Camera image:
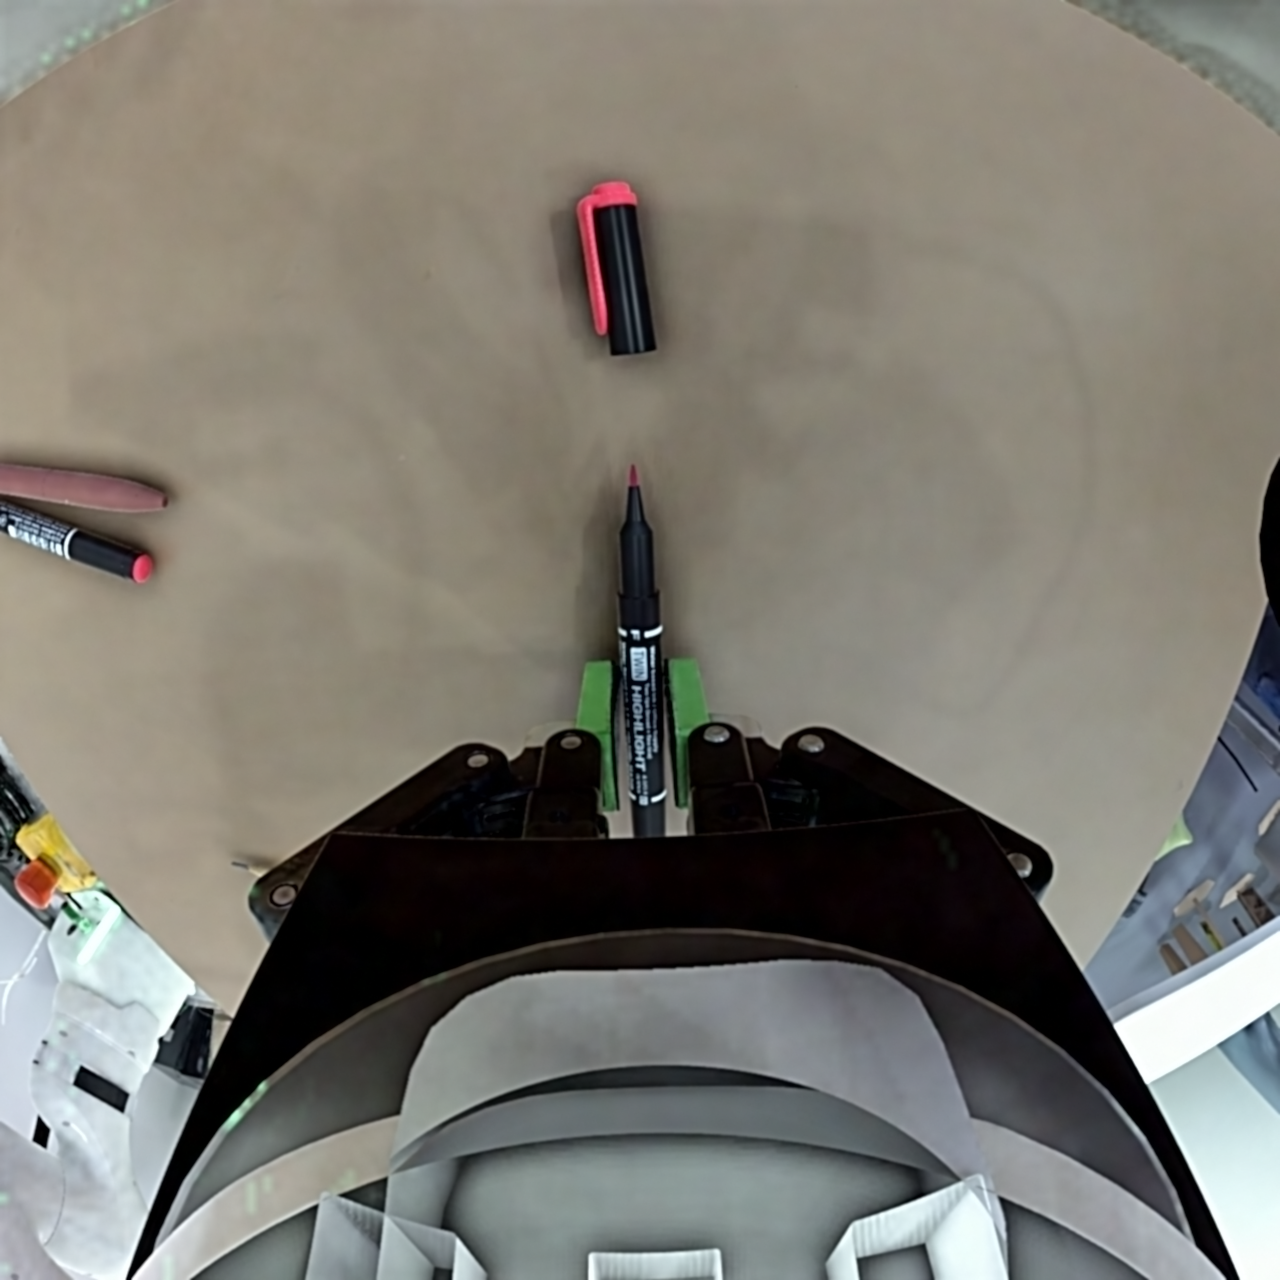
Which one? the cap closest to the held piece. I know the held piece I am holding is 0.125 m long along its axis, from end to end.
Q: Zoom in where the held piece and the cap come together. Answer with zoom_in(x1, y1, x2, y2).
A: zoom_in(420, 290, 740, 610)
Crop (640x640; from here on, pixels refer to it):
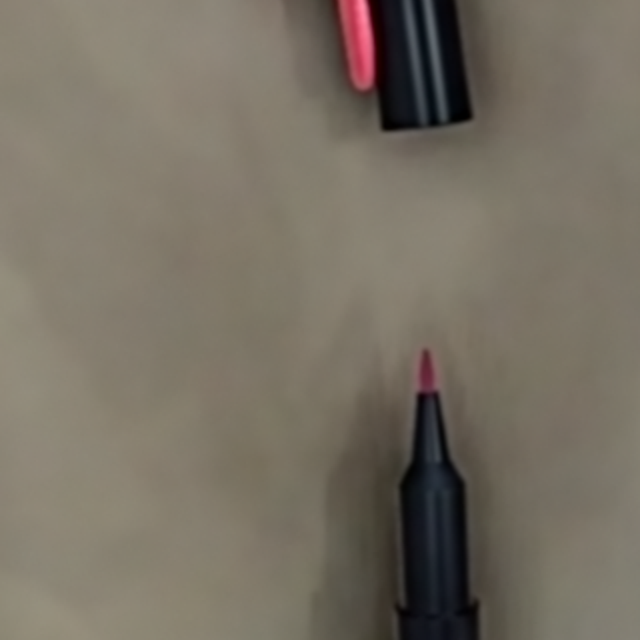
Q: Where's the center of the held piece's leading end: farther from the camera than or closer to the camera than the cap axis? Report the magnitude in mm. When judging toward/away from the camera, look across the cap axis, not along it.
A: Can't tell exactly from this view: somewhere between 13.0 mm closer and 3.0 mm farther. I'd look again from closer, or from another side.
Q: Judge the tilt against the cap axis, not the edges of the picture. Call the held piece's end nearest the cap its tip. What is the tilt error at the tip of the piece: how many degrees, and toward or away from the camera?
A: 7.4° away from the camera
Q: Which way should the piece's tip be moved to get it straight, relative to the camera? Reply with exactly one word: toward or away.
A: toward
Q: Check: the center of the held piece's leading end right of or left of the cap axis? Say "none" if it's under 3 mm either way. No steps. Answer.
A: left
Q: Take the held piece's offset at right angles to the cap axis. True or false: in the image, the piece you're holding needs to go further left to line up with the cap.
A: False
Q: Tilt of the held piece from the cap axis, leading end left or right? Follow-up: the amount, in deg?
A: 5.2° right
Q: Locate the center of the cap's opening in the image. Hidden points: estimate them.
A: (427, 125)
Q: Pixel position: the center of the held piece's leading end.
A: (425, 348)
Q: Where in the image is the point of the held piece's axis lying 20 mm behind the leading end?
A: (433, 513)
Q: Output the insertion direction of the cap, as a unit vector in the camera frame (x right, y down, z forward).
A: [-0.13, -0.86, -0.50]
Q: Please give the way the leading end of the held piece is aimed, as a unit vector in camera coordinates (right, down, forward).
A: [-0.04, -0.92, -0.38]
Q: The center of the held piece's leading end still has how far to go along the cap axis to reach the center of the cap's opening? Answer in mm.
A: 25.9 mm
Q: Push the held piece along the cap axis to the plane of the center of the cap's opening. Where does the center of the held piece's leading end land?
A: (394, 131)
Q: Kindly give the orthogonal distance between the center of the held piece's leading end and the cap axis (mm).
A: 4.2
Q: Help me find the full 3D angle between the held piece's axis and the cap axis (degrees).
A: 9.0
